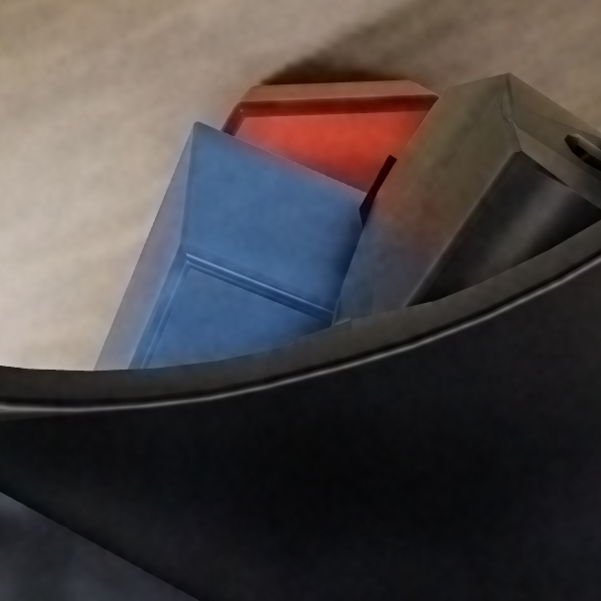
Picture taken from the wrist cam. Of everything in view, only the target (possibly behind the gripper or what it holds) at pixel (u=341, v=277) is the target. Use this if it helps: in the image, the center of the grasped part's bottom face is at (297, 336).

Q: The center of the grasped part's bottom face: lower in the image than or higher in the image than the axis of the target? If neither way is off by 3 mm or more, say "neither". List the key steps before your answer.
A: Leading end at (297, 336), target at (341, 277)
Gap along the axis ≈ 31.9 mm
Pushed straight on, it lands at (298, 274)
Its miss has a component of 3.8 px toward the top of the picture
Scale that way ≈ 9.29 px/mm
Offset = 3.8 / 9.29 = 0.4 mm
=> neither
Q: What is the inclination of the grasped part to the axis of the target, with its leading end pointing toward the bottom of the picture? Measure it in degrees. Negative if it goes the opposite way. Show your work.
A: Leading end at (297, 336)
10 mm back along its center line: (301, 387)
If it were straight, that would be at (297, 363)
The difference has a component of 24.0 px toward the bottom of the picture
At about 12.33 px/mm, that's 24.0 / 12.33 = 1.9 mm
Its back end leans asin(1.9 / 10) = 11° that way, so its leading end points toward the top of the picture
=> -11
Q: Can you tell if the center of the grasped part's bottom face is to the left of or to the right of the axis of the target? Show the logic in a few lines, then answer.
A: Leading end at (297, 336), target at (341, 277)
Gap along the axis ≈ 31.9 mm
Pushed straight on, it lands at (298, 274)
Its miss has a component of 43.6 px left
Scale that way ≈ 9.38 px/mm
Offset = 43.6 / 9.38 = 4.6 mm
=> left
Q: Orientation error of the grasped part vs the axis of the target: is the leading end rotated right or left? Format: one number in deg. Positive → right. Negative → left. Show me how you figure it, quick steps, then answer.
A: Leading end at (297, 336)
10 mm back along its center line: (301, 387)
If it were straight, that would be at (297, 363)
The difference has a component of 3.2 px right
At about 12.69 px/mm, that's 3.2 / 12.69 = 0.3 mm
Its back end leans asin(0.3 / 10) = 2° that way, so its leading end points left
=> -2
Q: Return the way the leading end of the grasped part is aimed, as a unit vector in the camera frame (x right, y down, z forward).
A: [-0.06, -0.45, 0.89]
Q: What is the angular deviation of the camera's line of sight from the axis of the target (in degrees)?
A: 10
